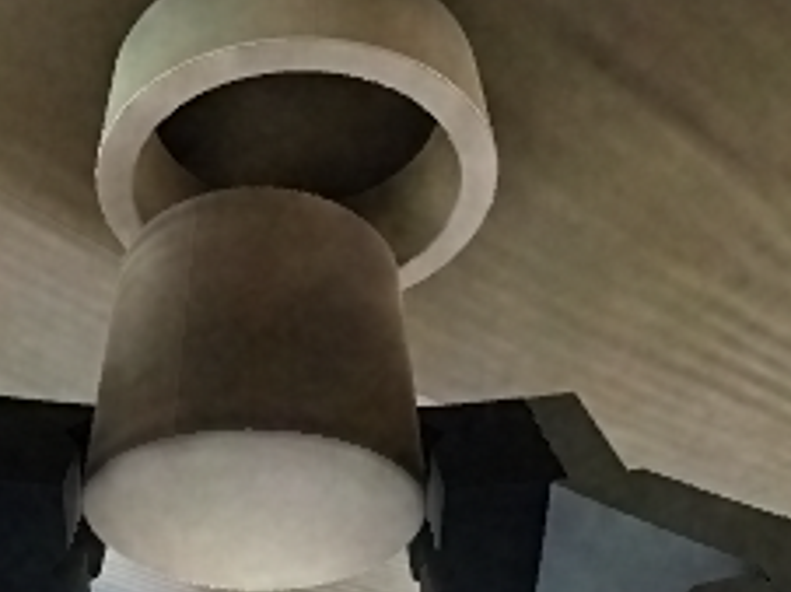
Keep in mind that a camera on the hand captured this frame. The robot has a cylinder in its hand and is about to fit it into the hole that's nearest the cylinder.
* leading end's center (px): x=259, y=286
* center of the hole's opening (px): x=298, y=197
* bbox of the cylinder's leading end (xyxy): [120, 182, 398, 371]
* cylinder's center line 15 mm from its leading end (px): x=256, y=398
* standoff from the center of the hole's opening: 3.1 mm
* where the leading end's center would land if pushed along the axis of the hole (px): x=259, y=263

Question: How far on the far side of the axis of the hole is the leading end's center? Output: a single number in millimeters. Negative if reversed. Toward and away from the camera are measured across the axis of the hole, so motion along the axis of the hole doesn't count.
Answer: 10.7

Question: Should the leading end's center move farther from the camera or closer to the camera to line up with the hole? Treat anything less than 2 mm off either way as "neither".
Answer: closer

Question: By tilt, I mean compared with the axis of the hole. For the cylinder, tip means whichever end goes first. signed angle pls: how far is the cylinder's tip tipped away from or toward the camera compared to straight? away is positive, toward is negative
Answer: +6°

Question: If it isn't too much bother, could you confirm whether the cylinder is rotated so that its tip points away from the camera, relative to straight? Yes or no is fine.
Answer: Yes
